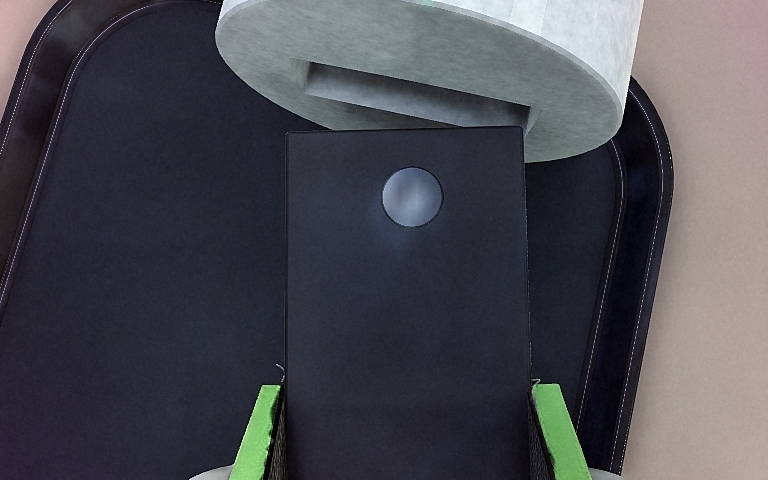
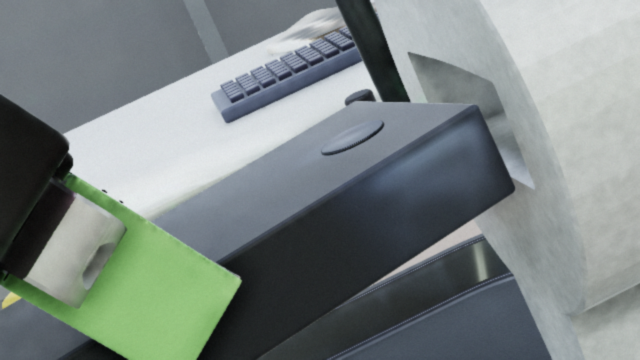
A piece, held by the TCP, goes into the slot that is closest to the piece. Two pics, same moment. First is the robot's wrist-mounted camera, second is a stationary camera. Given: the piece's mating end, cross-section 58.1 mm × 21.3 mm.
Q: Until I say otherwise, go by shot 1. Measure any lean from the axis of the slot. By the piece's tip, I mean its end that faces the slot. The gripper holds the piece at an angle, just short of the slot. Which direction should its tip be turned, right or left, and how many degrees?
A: Right, 13 degrees
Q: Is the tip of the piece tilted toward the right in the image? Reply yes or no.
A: no
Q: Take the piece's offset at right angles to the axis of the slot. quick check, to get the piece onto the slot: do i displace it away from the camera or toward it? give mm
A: toward the camera, 2.6 mm
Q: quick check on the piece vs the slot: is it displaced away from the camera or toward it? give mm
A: away from the camera, 2.6 mm
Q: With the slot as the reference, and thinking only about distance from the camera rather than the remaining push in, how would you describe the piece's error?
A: Further from the camera than the target
